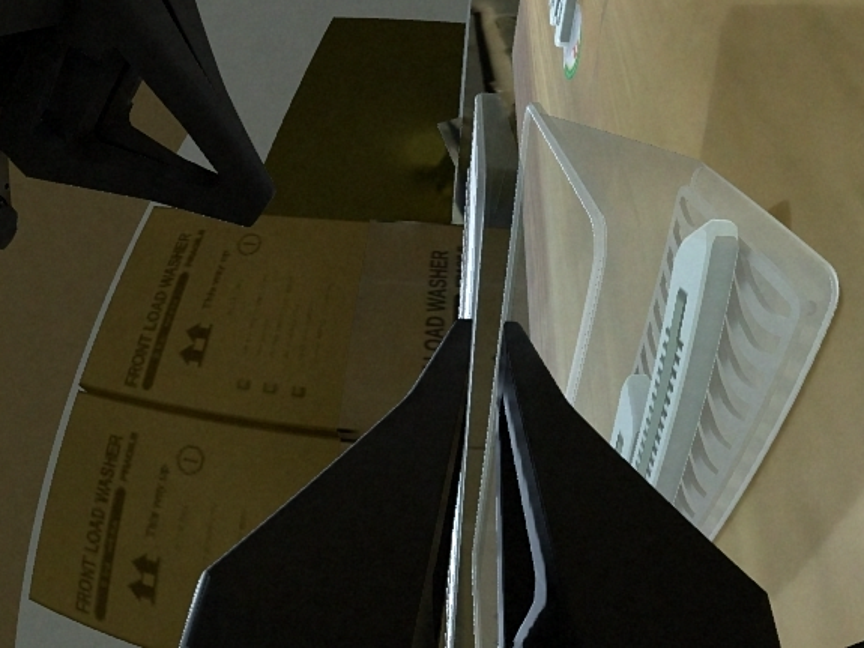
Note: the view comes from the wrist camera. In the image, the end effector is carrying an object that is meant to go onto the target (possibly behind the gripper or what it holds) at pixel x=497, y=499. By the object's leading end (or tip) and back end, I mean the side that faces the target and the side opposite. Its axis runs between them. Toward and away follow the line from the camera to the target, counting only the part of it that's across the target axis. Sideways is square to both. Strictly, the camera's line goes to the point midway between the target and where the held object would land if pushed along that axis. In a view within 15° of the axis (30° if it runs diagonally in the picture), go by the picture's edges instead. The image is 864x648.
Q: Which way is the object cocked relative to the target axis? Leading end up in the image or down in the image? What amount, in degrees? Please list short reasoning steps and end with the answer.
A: Leading end at (476, 476)
10 mm back along its center line: (451, 475)
If it were straight, that would be at (451, 475)
The difference has a component of 0.3 px up in the image
At about 2.36 px/mm, that's 0.3 / 2.36 = 0.1 mm
Its back end leans asin(0.1 / 10) = 1° that way, so its leading end points down in the image
Final answer: 1° down
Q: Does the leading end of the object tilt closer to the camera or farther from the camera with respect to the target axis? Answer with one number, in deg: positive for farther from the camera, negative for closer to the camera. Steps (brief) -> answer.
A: If it were straight, the object would be seen about 86° from end-on
It's seen about 87° from end-on
Its back end leans 87 - 86 = 1° farther from the camera, so its leading end points closer to the camera
Final answer: -1
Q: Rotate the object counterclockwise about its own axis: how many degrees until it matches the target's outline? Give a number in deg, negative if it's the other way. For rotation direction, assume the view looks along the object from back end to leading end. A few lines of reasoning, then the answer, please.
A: Across its leading end, its midline runs from (475, 389) to (477, 596)
Matched to the target, that would run from (475, 387) to (477, 597)
So it's rolled about 1° counterclockwise
Final answer: -1
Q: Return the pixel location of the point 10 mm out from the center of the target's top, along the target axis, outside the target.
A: (472, 498)
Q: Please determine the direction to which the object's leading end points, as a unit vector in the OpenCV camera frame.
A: [1.00, 0.06, 0.06]
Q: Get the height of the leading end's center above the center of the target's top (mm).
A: 7.9
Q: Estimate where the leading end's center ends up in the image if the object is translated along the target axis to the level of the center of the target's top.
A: (495, 476)
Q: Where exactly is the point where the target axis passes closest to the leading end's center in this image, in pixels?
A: (477, 498)
